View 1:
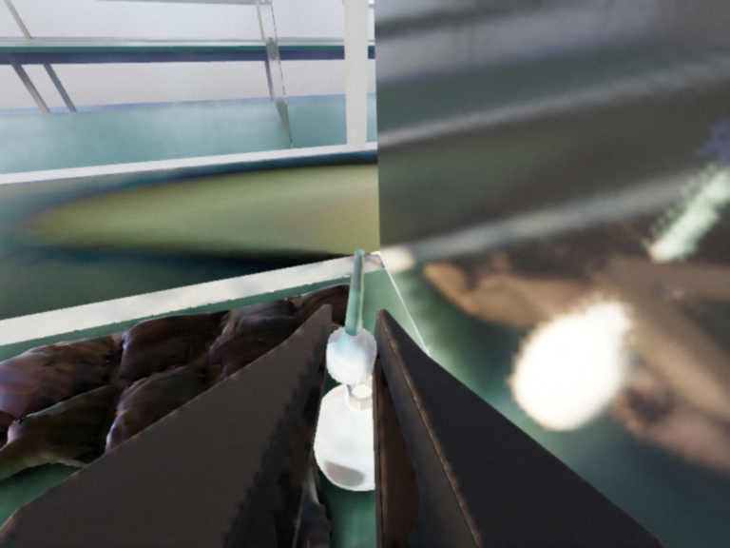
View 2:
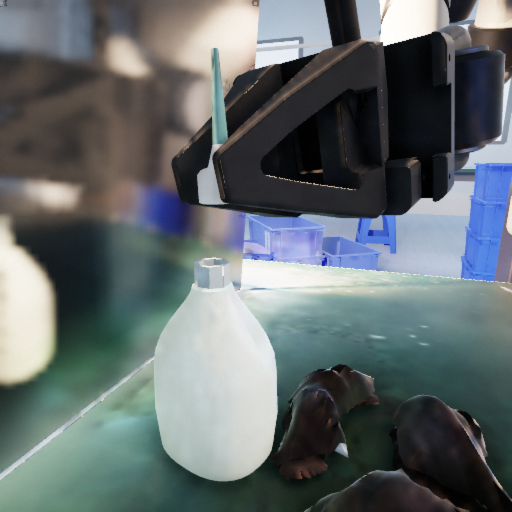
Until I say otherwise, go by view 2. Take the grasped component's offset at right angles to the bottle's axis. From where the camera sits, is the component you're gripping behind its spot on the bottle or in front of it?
In front
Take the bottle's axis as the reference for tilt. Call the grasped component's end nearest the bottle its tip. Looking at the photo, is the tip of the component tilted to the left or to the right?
To the right.
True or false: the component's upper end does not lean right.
true
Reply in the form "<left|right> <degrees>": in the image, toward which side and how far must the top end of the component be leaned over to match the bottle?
right 2
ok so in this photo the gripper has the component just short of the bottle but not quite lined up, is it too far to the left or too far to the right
too far to the right
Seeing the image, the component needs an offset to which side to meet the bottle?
The left
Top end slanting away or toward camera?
away
